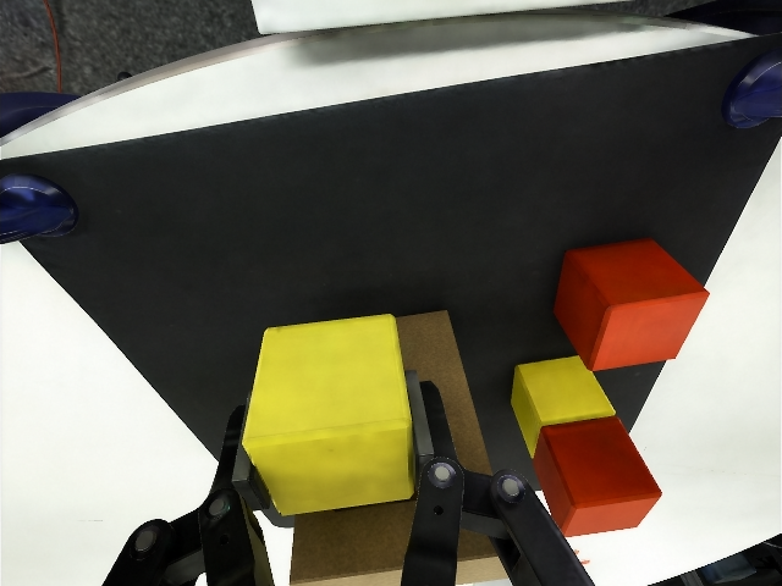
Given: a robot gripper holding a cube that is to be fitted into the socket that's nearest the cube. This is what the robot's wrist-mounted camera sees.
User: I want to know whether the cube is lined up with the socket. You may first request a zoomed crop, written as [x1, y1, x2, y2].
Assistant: [130, 216, 500, 586]
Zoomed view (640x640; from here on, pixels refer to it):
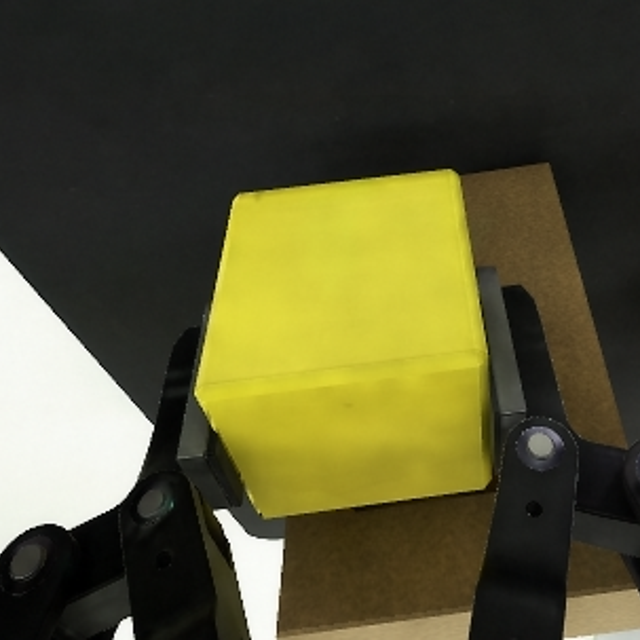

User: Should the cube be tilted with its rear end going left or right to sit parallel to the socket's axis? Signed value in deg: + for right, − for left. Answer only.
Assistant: -4

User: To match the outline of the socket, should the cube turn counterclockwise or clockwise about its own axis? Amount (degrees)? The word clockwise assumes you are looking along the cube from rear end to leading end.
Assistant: Clockwise, 1 degree

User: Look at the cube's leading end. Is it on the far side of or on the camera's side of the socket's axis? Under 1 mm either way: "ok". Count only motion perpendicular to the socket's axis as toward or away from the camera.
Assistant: Camera's side

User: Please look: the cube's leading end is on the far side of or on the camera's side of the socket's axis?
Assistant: Camera's side

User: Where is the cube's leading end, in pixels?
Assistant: (374, 398)

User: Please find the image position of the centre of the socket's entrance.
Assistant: (430, 398)

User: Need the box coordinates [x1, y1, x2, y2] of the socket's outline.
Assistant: [329, 302, 545, 515]

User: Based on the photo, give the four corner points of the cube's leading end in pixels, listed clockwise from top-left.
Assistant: (280, 324), (464, 302), (491, 491), (259, 521)

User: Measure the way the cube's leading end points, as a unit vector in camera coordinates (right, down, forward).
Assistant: [0.06, 0.77, 0.63]

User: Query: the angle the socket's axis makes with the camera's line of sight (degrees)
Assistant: 29 degrees

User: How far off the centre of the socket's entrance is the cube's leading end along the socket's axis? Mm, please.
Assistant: 23.2 mm

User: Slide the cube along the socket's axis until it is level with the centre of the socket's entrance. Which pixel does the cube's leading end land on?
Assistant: (391, 442)

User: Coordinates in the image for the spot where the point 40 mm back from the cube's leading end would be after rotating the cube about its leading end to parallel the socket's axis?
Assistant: (335, 299)

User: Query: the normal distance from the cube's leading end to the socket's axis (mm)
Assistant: 15.3 mm
